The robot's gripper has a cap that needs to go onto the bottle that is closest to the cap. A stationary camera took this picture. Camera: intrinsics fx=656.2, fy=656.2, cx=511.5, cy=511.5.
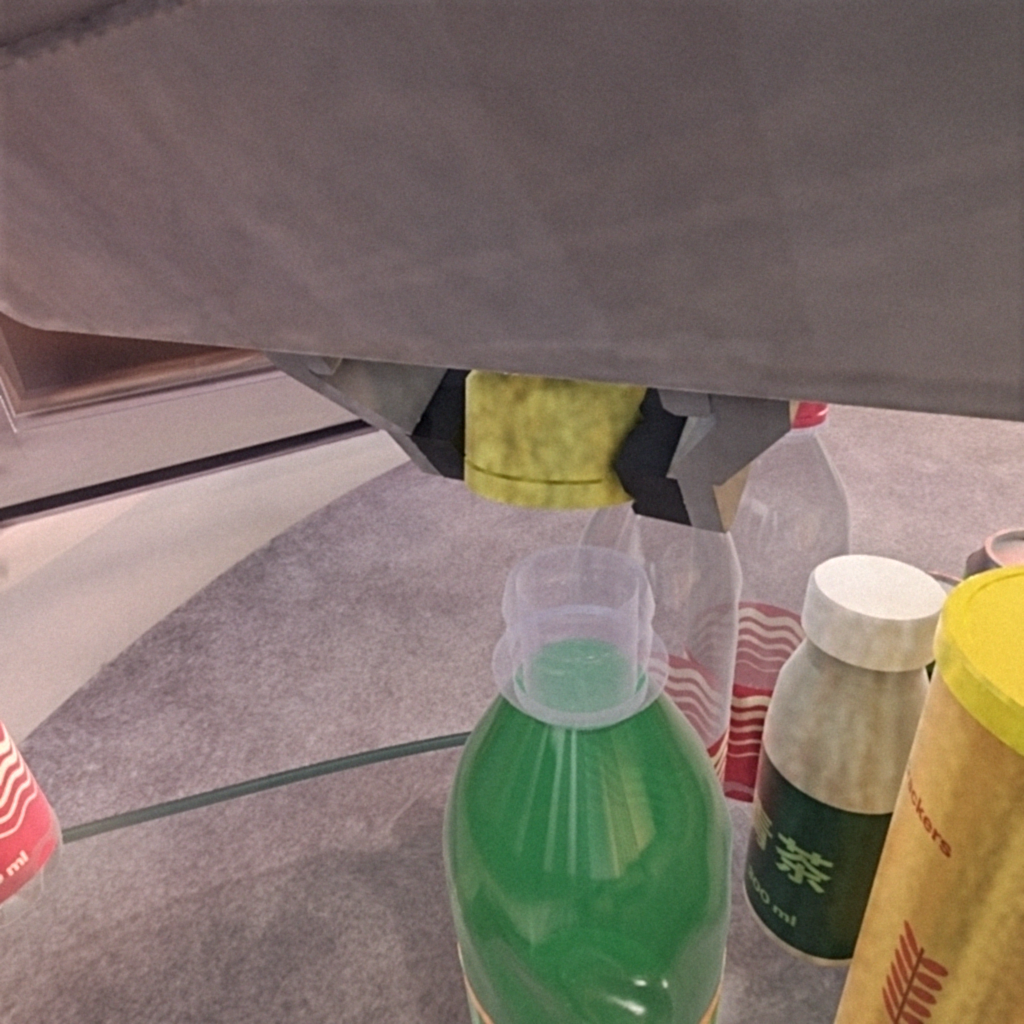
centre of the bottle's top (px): (576, 580)
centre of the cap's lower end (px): (554, 480)
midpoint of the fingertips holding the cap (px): (580, 471)
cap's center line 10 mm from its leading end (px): (557, 423)
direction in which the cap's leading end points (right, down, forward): [-0.02, 0.95, 0.32]
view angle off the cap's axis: 74.1 degrees

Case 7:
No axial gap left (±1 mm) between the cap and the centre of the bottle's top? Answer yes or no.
no
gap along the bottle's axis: 17.2 mm
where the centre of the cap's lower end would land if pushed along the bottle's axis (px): (558, 565)
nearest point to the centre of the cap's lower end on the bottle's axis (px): (573, 492)
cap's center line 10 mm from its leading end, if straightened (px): (552, 425)

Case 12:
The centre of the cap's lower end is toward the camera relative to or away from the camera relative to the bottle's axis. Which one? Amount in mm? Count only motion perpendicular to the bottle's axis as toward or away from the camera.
5.1 mm away

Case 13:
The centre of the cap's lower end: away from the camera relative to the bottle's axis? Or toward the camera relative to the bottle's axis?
away

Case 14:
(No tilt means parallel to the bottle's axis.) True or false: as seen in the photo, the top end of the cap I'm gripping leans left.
False

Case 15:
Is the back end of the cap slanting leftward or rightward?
It slants rightward.

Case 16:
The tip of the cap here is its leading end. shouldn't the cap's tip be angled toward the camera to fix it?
no
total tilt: 9.9 degrees
